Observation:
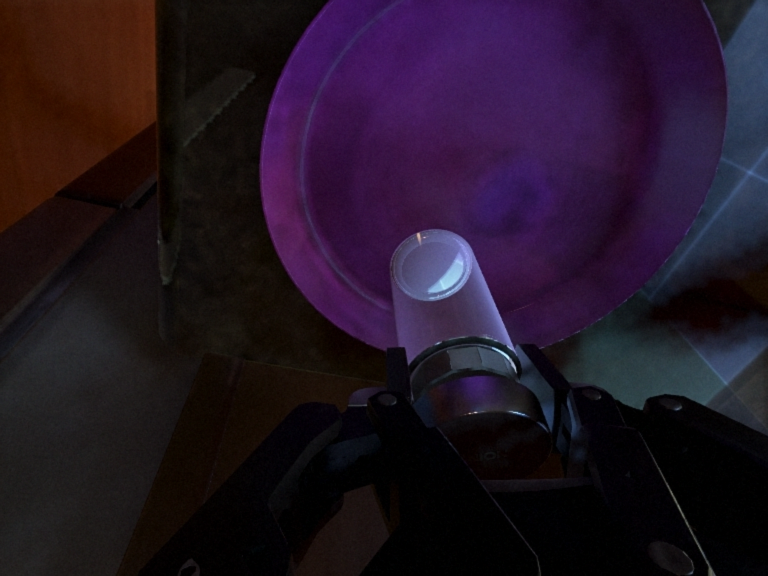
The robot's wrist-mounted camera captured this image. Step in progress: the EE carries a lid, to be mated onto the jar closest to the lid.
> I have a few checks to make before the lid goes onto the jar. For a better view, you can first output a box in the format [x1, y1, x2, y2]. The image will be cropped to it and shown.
[370, 280, 610, 520]
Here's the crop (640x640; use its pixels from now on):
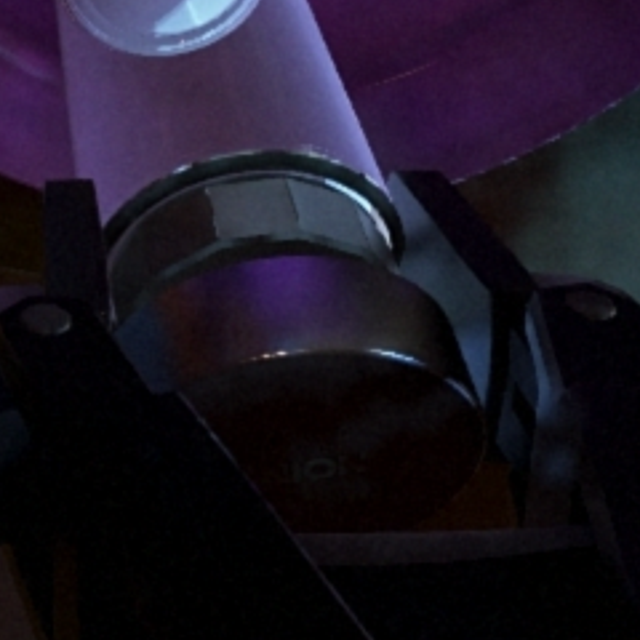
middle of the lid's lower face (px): (273,374)
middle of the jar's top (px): (263,334)
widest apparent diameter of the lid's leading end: 363 px
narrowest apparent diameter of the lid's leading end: 213 px
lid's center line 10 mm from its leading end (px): (290,448)
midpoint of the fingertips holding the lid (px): (230,238)
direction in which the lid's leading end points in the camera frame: [-0.03, -0.61, 0.79]
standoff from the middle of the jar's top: 7.8 mm
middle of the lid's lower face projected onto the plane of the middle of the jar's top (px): (259,322)
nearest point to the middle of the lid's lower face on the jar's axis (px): (276,385)
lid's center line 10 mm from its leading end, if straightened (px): (292,446)

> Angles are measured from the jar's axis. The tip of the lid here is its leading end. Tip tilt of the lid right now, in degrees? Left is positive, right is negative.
-2°

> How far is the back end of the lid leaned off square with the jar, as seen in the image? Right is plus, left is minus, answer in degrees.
-2°

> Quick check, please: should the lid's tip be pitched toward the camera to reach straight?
No

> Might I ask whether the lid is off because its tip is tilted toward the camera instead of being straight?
Yes

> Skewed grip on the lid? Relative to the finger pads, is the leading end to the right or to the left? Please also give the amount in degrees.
0°

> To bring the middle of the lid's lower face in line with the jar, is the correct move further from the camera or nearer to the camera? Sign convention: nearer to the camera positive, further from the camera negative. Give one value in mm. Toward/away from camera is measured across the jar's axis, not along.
-2.3

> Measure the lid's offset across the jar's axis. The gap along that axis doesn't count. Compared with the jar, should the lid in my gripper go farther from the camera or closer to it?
It should go farther from the camera.
